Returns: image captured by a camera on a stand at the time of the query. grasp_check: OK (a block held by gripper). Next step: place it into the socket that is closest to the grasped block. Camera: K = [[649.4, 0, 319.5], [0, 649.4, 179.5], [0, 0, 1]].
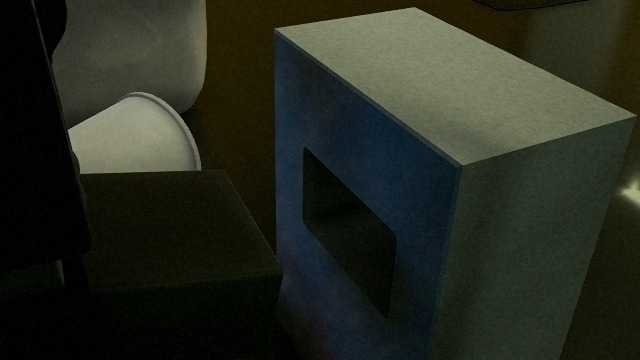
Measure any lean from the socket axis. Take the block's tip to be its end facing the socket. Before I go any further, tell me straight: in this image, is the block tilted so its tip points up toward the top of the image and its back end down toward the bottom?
No
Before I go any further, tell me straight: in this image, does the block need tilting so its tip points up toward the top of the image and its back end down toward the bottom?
Yes
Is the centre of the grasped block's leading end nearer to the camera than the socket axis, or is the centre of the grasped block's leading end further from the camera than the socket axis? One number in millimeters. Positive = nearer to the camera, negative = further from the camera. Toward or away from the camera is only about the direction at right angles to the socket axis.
5.8
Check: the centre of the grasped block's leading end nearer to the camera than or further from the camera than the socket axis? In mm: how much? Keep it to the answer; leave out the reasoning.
Nearer, 5.8 mm
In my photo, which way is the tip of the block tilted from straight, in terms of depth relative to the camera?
Away from the camera
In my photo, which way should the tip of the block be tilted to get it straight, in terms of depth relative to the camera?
Toward the camera
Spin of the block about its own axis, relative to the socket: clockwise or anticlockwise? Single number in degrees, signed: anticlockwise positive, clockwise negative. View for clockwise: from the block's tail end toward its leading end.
0
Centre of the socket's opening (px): [343, 228]
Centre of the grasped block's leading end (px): [245, 255]
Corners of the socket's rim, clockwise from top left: [303, 144], [397, 235], [387, 321], [302, 222]
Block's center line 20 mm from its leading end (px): [167, 262]
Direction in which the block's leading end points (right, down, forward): [0.89, -0.04, 0.45]
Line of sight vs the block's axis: 70°
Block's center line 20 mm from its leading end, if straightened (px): [169, 278]
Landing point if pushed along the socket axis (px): [351, 222]
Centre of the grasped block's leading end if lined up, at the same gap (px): [240, 259]
